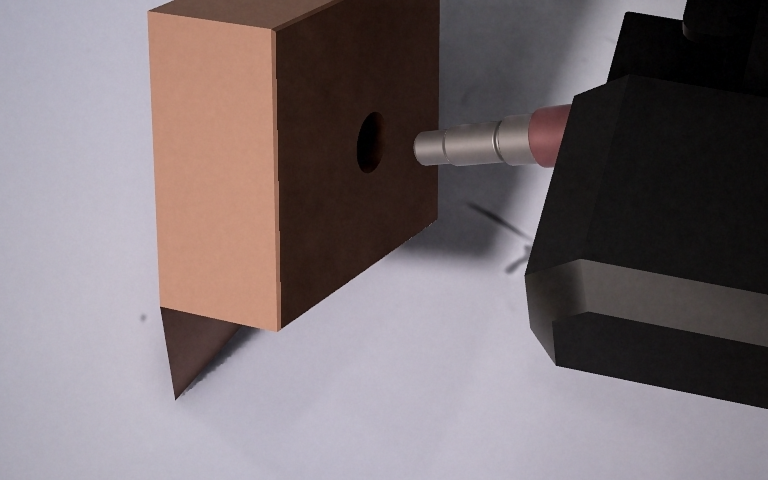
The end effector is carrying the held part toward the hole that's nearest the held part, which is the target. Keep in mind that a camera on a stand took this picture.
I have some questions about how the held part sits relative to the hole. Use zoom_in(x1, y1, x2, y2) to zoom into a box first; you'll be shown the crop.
zoom_in(300, 0, 580, 280)
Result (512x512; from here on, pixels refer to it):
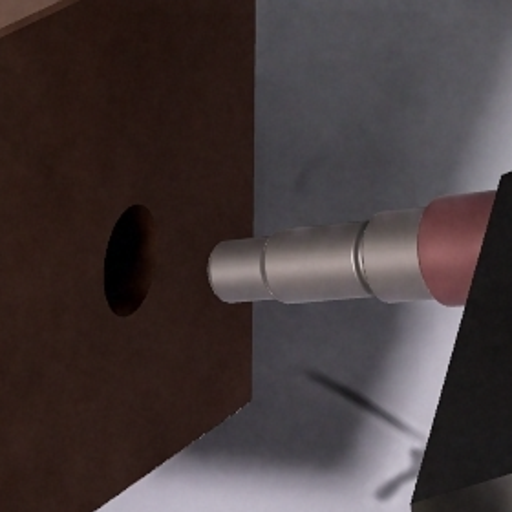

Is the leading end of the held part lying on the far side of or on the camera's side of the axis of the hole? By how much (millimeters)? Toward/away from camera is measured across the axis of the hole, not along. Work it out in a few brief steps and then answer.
Leading end at (221, 272), hole at (130, 260)
Gap along the axis ≈ 14.3 mm
Pushed straight in, it lands at (122, 255)
Its miss has a component of 9.6 px towards the camera
Scale that way ≈ 3.51 px/mm
Offset = 9.6 / 3.51 = 2.7 mm
Final answer: Camera's side, 2.7 mm

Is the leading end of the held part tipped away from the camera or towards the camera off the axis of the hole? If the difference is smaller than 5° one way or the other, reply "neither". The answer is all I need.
Away

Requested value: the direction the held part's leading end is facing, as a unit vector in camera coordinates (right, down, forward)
[-0.81, 0.05, 0.59]

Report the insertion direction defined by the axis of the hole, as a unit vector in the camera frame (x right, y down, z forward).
[-0.88, -0.17, 0.44]

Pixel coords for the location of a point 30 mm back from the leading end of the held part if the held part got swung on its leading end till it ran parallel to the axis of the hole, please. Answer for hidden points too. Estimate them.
(439, 309)
